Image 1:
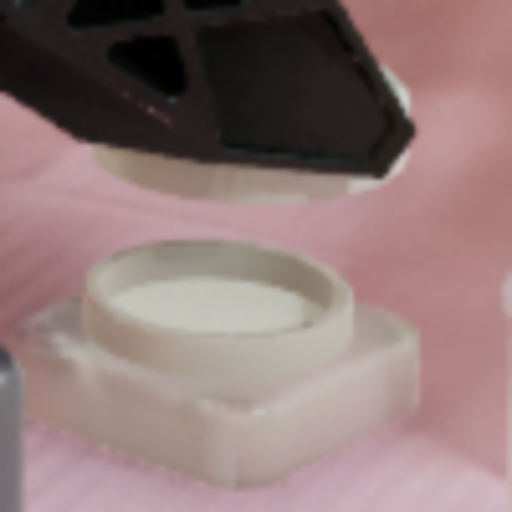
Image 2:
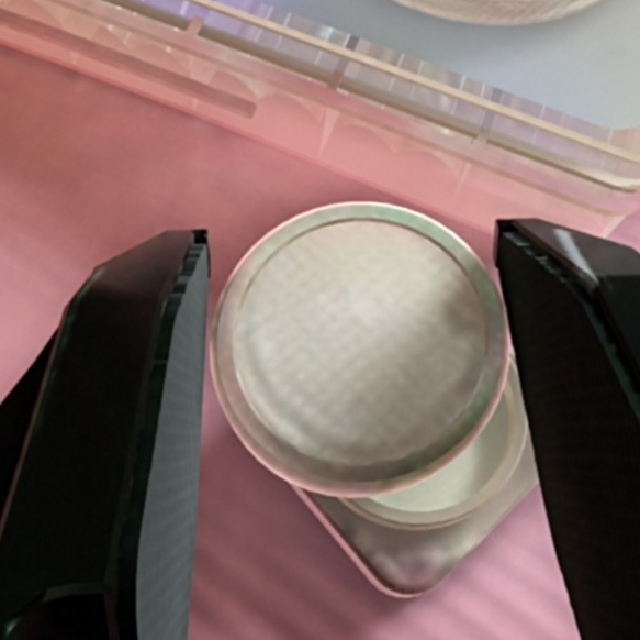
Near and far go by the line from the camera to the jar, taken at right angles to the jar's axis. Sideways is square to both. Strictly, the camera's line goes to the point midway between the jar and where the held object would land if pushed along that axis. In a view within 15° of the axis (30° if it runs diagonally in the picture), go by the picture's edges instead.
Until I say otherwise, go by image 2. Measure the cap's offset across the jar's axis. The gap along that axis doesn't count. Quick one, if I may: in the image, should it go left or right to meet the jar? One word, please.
right
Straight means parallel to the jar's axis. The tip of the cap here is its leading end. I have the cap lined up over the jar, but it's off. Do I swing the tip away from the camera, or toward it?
Toward the camera.
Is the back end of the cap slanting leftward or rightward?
It slants leftward.
